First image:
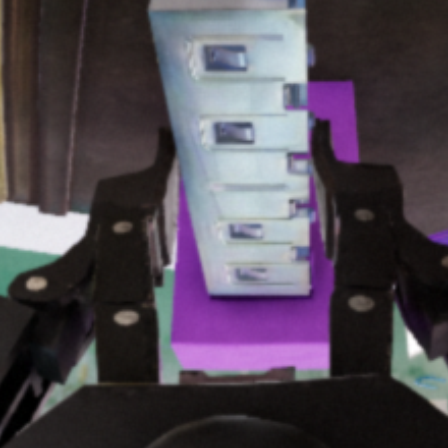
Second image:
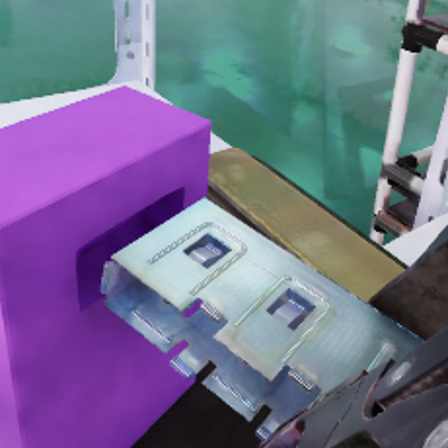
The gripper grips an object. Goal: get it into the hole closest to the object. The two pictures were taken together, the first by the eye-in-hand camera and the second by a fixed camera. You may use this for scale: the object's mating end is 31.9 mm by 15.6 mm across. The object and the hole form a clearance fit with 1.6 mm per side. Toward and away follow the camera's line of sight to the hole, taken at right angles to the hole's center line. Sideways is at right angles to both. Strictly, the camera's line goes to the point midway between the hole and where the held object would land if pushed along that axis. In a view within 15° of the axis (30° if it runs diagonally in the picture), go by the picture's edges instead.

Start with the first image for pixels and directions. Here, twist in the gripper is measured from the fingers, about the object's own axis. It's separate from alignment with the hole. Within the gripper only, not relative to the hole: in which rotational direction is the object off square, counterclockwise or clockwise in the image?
Clockwise

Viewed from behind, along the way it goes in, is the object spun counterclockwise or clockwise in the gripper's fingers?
clockwise

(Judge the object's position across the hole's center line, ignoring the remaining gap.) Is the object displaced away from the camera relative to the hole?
No

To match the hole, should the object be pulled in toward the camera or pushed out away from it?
Pushed out

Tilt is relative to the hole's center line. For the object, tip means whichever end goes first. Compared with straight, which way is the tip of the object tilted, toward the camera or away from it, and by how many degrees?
Toward the camera, 11°
